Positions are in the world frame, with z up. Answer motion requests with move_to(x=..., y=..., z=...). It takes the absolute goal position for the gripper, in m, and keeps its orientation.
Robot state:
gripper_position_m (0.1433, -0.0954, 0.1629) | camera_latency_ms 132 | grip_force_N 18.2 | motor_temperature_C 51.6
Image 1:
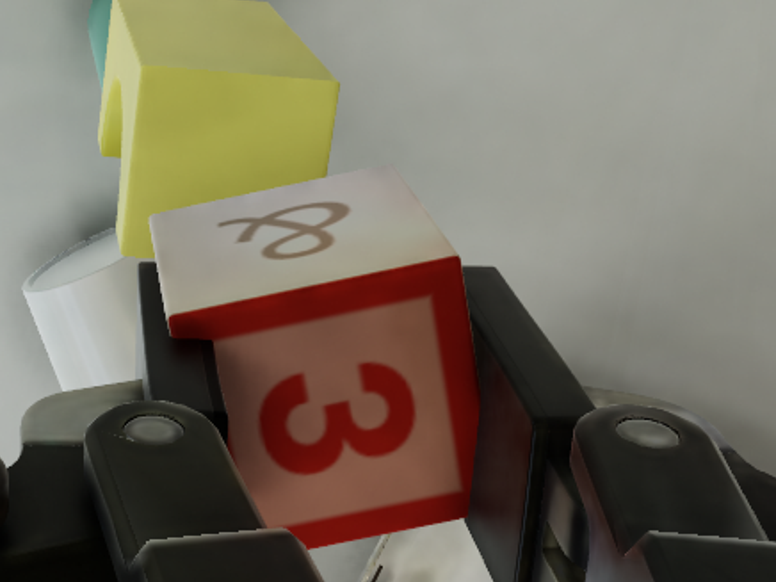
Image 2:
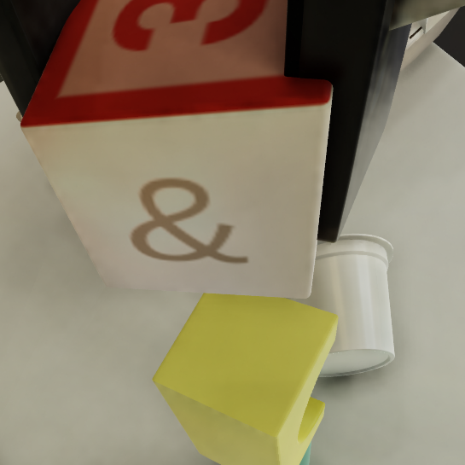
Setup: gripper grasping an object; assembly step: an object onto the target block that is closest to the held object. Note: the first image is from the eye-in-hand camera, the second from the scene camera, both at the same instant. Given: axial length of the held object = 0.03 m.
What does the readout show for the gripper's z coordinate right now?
0.1629

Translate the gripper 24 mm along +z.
move_to(x=0.1433, y=-0.0954, z=0.1869)
